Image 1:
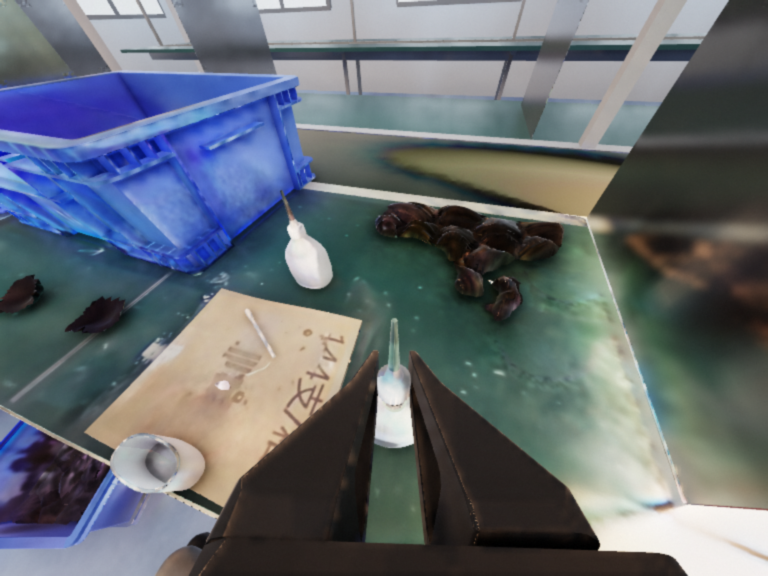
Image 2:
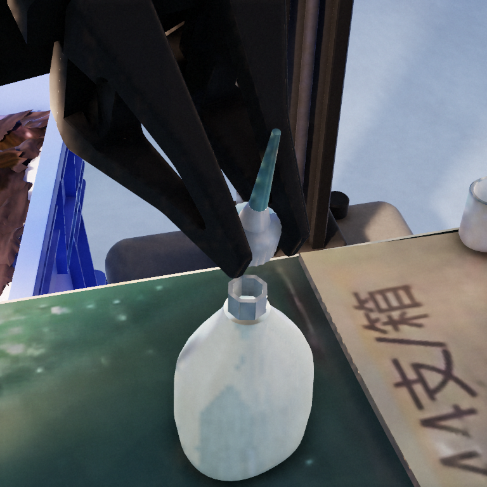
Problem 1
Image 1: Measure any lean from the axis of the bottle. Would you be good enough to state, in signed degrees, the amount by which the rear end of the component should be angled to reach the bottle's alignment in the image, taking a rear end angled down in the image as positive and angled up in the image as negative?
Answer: +14°
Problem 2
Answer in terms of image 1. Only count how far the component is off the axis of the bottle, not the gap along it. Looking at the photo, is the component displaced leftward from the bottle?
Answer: Yes
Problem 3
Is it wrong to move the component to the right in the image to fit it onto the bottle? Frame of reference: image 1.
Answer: No
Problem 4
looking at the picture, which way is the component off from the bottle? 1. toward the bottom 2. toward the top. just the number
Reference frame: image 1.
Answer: 1
